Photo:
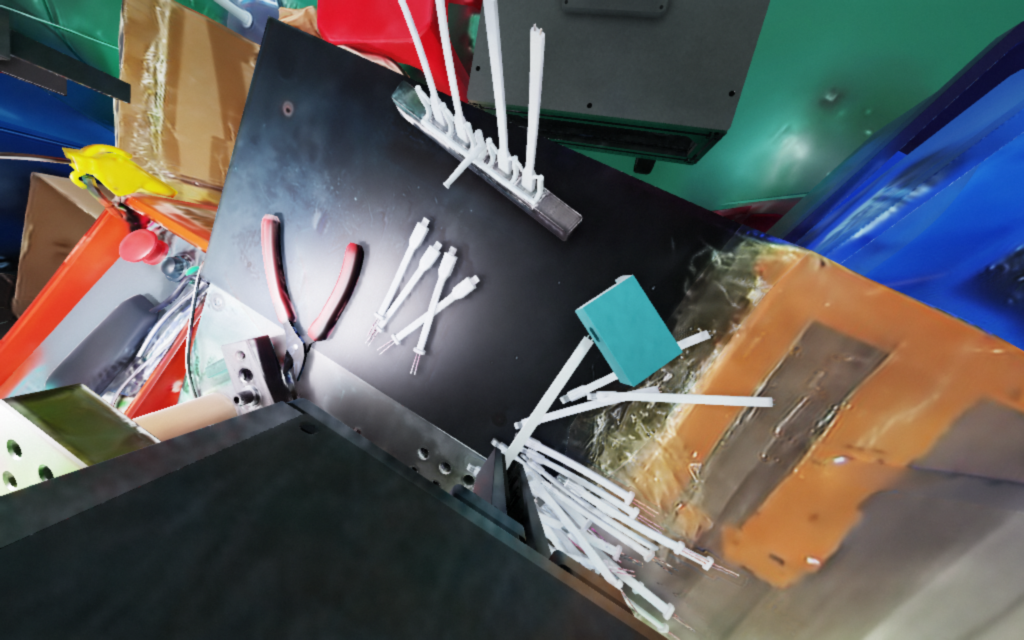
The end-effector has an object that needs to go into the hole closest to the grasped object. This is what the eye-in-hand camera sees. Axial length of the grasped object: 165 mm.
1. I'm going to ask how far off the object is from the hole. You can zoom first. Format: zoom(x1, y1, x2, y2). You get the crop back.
zoom(540, 290, 640, 390)
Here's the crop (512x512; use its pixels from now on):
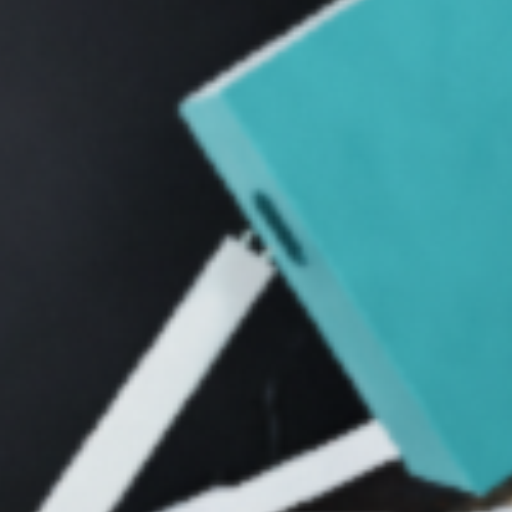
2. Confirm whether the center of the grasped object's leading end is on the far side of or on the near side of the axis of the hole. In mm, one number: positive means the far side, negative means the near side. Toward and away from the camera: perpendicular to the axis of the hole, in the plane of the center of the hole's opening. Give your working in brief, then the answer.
Leading end at (261, 238), hole at (279, 229)
Gap along the axis ≈ 4.0 mm
Pushed straight in, it lands at (288, 220)
Its miss has a component of 12.5 px to the near side
Scale that way ≈ 2.71 px/mm
Offset = 12.5 / 2.71 = 4.6 mm
Answer: -4.6
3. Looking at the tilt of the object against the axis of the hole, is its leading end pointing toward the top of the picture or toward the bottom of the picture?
Up
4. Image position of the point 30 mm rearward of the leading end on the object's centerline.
(121, 452)
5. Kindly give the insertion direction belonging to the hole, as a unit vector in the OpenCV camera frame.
[0.84, -0.53, 0.12]
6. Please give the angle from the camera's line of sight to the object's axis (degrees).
80°
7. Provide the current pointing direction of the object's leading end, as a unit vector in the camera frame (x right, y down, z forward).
[0.56, -0.83, 0.08]
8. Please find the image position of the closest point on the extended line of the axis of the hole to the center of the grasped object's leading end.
(252, 247)
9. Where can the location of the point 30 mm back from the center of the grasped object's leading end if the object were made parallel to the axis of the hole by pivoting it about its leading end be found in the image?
(51, 378)
